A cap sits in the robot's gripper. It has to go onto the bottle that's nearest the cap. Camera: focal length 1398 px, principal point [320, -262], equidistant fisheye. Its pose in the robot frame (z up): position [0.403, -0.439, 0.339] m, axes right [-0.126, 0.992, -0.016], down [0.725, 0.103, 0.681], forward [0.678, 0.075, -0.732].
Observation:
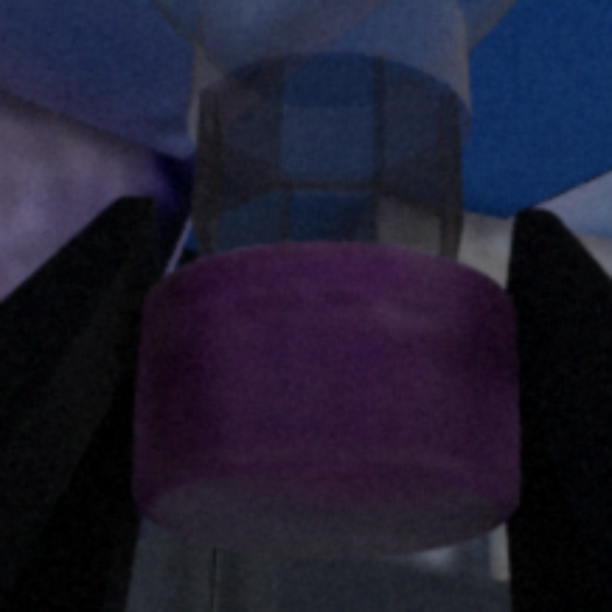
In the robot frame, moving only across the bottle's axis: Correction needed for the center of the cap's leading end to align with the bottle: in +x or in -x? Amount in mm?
+x, 5.2 mm
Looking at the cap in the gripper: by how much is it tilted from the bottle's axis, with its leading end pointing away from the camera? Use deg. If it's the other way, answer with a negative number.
0
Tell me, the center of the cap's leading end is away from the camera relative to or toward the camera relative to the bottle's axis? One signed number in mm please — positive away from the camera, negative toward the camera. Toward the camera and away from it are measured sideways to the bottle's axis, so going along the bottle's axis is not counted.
-5.2
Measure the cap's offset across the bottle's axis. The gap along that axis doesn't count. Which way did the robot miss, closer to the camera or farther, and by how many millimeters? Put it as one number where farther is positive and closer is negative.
-5.2 mm
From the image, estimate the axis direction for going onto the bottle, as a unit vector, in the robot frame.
[0.00, 0.00, -1.00]
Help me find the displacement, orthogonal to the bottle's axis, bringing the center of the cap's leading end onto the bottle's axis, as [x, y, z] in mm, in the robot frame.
[5.2, 0.5, 0.0]
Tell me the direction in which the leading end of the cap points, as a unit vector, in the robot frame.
[0.00, 0.00, -1.00]
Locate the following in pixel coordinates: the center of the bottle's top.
[327, 245]
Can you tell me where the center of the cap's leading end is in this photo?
[328, 320]
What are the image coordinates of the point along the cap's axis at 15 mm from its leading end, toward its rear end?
[326, 495]
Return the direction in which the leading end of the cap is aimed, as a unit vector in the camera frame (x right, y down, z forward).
[0.02, -0.68, 0.73]
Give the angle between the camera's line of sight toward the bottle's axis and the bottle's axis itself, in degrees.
64 degrees
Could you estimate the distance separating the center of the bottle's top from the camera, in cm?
12.4 cm
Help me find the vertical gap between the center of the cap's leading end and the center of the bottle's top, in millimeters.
9.5 mm
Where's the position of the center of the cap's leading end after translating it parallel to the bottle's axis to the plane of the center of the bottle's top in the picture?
[330, 218]
